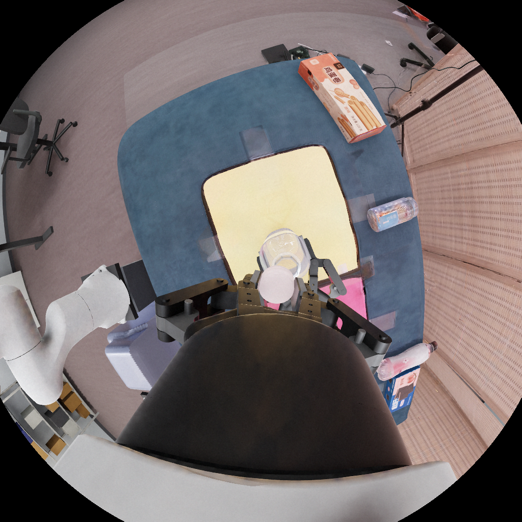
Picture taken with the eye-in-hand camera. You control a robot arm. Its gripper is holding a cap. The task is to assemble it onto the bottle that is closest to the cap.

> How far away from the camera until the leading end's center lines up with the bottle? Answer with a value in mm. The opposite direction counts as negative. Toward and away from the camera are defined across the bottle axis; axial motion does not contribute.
-6.4

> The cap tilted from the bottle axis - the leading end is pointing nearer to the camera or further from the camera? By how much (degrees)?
10° nearer

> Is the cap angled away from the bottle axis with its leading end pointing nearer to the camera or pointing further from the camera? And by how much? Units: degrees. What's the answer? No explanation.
10° nearer
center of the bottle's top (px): [286, 270]
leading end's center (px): [277, 280]
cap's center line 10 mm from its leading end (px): [276, 285]

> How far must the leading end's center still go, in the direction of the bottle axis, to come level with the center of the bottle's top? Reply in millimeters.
Unclear from this far: about 6 to 27 mm. A closer look would settle it.
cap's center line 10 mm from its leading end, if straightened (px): [277, 283]
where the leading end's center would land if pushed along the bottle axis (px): [277, 277]
